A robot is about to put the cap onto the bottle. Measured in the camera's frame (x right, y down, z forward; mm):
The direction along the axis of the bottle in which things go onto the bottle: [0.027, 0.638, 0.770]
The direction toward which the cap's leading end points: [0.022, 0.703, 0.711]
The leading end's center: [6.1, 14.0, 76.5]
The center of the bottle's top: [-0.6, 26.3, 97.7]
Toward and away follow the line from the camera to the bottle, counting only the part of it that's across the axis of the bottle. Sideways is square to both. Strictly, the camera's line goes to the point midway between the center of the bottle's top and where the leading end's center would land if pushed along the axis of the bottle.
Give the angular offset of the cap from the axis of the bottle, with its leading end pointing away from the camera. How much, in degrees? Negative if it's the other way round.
-5

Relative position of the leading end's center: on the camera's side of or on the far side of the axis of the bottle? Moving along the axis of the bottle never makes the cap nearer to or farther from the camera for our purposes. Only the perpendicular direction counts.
Camera's side

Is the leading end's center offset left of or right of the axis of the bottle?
Right

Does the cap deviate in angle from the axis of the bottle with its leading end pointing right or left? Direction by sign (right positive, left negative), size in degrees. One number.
0
